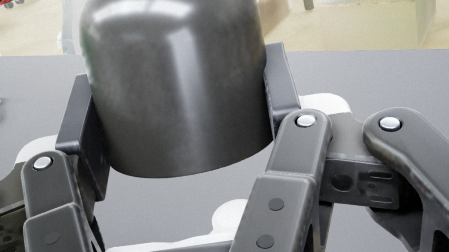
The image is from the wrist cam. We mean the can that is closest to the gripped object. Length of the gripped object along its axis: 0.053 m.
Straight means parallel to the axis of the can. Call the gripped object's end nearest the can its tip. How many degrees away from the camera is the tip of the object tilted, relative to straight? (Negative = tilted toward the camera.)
-11°
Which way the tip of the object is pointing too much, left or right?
It points too much to the left.
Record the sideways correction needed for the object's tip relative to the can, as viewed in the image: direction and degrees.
Right, 8°
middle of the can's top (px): [234, 214]
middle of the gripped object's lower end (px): [193, 140]
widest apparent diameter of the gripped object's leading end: 173 px
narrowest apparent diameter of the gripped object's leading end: 59 px
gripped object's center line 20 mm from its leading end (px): [180, 78]
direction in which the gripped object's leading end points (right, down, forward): [0.17, 0.93, 0.33]
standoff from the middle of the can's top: 33.1 mm
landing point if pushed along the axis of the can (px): [221, 218]
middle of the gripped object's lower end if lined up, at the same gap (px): [207, 135]
